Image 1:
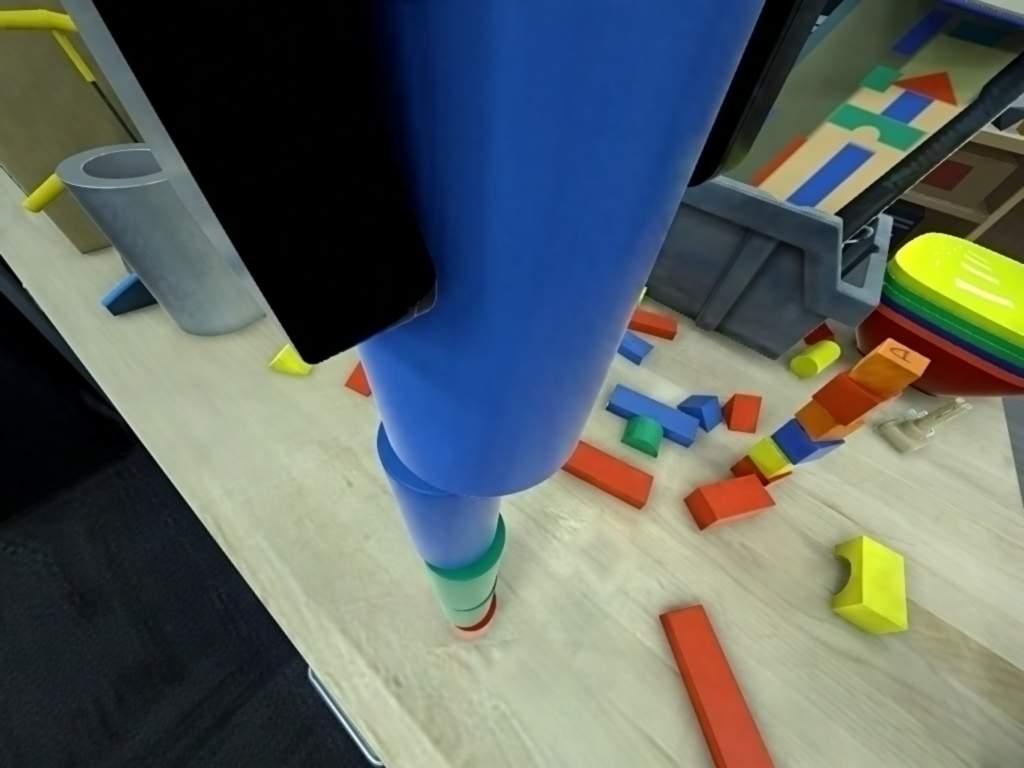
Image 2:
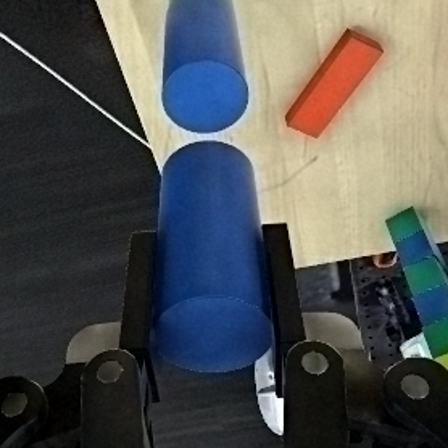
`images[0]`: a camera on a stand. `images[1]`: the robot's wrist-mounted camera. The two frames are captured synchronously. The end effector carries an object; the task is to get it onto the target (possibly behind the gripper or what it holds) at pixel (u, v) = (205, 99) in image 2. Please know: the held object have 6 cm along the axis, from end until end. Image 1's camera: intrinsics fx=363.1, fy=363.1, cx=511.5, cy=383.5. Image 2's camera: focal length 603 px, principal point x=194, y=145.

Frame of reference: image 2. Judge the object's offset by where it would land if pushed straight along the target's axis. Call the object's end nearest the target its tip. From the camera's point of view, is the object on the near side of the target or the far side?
The far side.

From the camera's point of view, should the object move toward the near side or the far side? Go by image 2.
Toward the near side.

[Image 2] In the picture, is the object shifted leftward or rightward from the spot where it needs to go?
It's shifted leftward.
